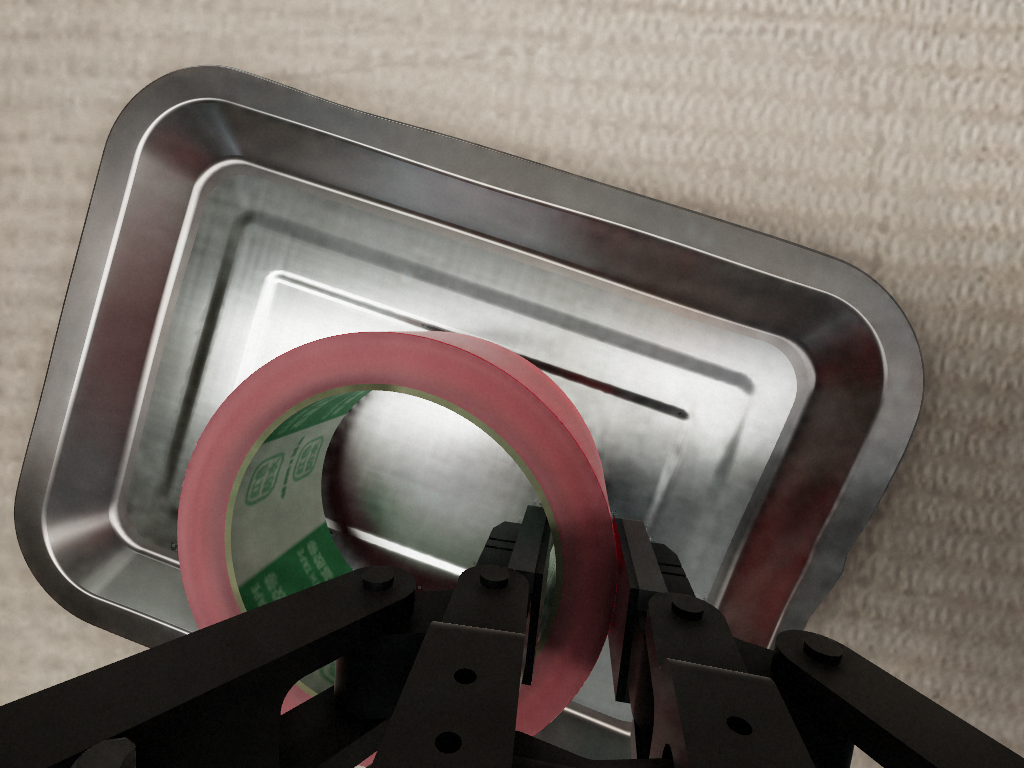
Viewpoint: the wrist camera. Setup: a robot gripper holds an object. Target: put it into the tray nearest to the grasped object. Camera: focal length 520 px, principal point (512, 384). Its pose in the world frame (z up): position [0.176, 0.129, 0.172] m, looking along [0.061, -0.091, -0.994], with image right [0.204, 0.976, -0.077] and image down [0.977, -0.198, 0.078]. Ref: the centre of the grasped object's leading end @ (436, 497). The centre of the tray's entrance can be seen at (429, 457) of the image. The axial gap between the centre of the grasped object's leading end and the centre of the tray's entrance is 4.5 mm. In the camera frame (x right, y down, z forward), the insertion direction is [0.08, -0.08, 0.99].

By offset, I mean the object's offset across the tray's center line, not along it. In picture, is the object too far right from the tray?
Yes
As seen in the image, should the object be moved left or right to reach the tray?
Left
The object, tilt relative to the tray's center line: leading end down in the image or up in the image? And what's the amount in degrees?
1° up
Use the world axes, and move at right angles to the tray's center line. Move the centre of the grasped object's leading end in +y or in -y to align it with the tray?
-y
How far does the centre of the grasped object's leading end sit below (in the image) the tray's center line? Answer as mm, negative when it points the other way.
11.4
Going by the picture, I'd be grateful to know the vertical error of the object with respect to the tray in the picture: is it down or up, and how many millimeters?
Down, 11.4 mm
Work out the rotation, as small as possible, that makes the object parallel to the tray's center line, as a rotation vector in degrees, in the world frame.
[-3, -1, 0]
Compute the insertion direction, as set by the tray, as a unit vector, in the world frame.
[0.00, 0.00, -1.00]
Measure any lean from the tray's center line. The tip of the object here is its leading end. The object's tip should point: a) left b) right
a
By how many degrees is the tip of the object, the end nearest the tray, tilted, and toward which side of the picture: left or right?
3° to the right
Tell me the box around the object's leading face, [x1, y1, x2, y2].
[281, 331, 605, 653]
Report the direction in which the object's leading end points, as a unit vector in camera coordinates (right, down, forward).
[0.12, -0.10, 0.99]
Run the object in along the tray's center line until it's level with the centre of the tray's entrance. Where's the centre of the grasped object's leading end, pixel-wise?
(440, 493)
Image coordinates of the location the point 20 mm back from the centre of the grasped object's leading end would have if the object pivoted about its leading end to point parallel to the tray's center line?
(420, 519)
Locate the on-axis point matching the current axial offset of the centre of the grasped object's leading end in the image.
(425, 460)
